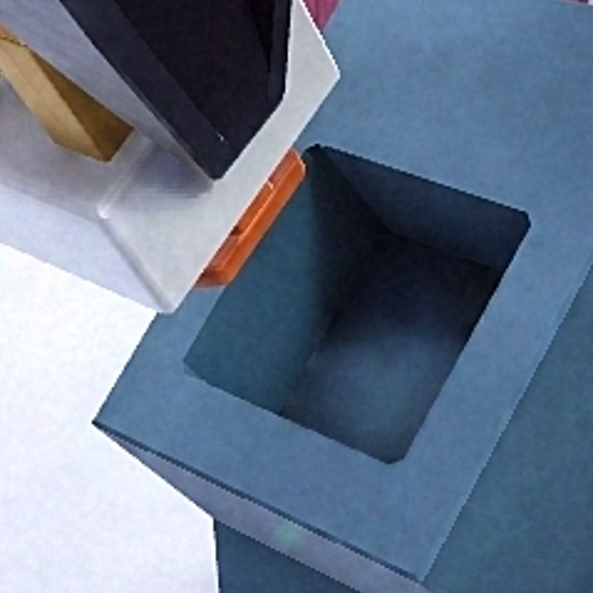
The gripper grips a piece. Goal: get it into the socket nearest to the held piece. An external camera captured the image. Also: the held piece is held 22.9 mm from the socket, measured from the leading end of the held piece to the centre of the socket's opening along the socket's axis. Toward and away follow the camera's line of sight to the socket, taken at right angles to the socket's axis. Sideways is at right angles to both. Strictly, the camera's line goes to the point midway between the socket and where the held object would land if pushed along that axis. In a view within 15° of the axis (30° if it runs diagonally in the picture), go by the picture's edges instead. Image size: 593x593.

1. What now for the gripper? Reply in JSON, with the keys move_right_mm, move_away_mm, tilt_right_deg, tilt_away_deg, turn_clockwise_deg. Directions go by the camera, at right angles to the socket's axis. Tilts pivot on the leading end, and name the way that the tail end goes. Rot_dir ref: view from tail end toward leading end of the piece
{"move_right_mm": 5.4, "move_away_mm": -4.1, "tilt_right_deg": -7, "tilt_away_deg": -2, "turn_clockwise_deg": 0}
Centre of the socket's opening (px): (351, 295)
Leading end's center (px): (177, 195)
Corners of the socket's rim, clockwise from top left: (310, 140), (536, 215), (398, 469), (176, 370)
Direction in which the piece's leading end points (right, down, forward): [0.38, 0.56, 0.74]
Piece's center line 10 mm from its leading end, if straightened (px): (121, 138)
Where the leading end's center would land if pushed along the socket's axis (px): (286, 307)
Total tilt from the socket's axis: 7.1°
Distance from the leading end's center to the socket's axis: 6.8 mm
